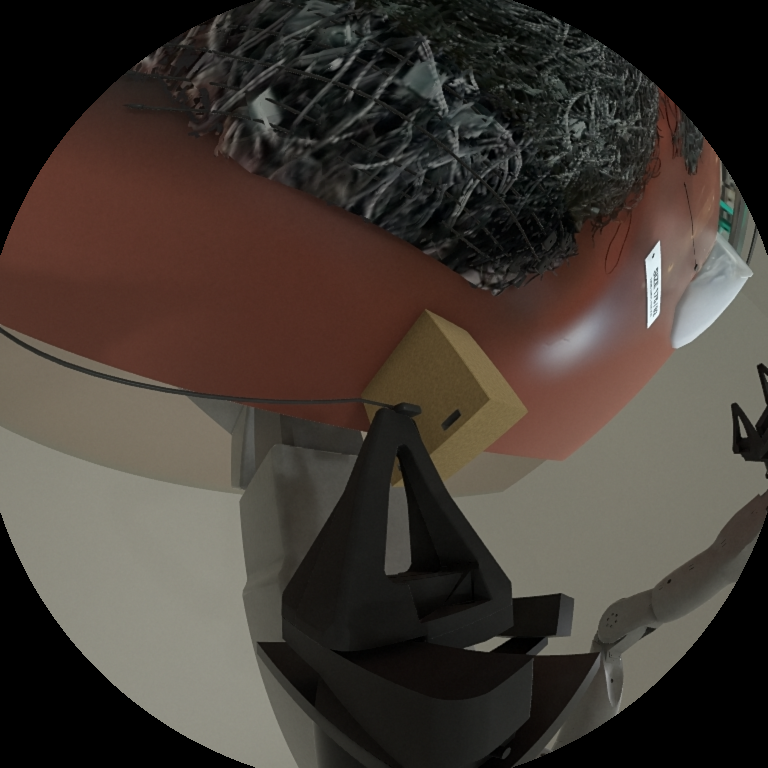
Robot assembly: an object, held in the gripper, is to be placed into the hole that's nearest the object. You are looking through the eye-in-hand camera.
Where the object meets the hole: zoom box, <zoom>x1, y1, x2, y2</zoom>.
<zoom>320, 320, 510, 510</zoom>
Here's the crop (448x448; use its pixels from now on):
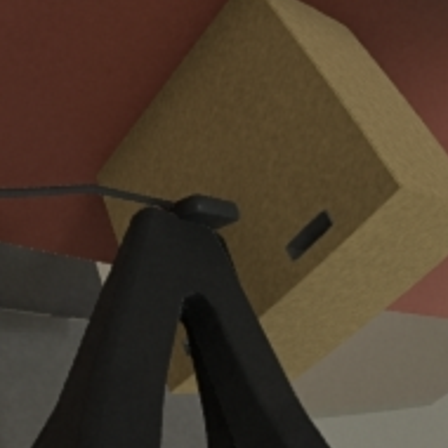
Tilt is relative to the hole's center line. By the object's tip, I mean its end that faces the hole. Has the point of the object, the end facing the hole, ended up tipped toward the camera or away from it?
Away from it
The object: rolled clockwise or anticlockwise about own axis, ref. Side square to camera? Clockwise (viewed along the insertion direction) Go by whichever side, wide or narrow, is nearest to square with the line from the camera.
Anticlockwise
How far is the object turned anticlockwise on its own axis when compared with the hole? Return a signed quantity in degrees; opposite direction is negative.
-22
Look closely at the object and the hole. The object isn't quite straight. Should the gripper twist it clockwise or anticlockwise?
anticlockwise
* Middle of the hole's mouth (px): [308, 235]
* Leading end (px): [219, 220]
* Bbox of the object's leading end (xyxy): [196, 201, 244, 238]
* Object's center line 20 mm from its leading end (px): [127, 202]
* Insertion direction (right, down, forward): [0.79, 0.20, 0.58]
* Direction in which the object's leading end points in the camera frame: [0.76, 0.20, 0.62]
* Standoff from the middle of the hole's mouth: 23.9 mm
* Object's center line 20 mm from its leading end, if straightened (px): [123, 202]
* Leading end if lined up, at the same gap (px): [220, 219]
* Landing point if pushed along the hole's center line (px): [308, 236]
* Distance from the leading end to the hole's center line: 0.2 mm
